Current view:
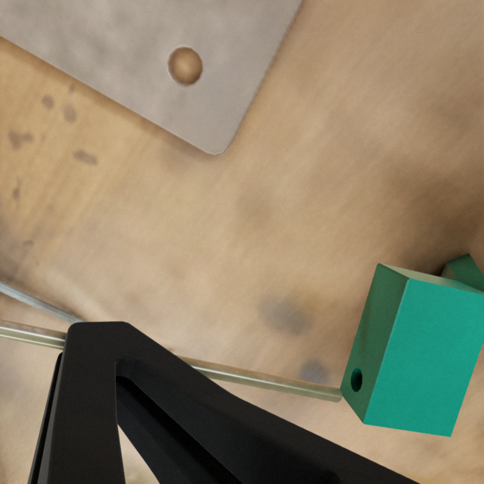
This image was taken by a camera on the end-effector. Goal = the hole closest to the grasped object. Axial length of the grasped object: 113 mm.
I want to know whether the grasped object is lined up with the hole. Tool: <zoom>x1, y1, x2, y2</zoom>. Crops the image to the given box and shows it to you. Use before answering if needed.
<zoom>220, 260, 420, 460</zoom>
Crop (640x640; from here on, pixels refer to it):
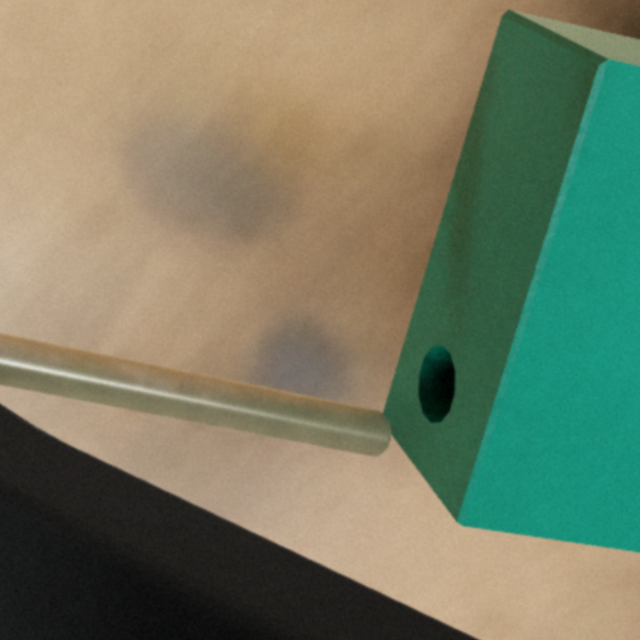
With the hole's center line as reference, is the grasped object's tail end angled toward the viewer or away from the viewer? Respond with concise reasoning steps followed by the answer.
If it were straight, the grasped object would be seen about 64° from end-on
It's seen about 54° from end-on
Its tail end leans 64 - 54 = 10° toward the viewer, so its leading end points away from the viewer
Answer: toward
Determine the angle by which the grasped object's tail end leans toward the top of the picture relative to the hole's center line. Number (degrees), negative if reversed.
+2
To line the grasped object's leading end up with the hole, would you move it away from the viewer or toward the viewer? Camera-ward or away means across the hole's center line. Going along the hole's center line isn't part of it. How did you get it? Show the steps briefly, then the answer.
Leading end at (380, 434), hole at (436, 383)
Gap along the axis ≈ 6.3 mm
Pushed straight in, it lands at (443, 444)
Its miss has a component of 11.9 px toward the viewer
Scale that way ≈ 5.34 px/mm
Offset = 11.9 / 5.34 = 2.2 mm
Answer: away
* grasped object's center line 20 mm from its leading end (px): (188, 396)
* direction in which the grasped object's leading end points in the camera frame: [0.89, 0.28, 0.35]
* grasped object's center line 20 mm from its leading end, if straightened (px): (172, 400)
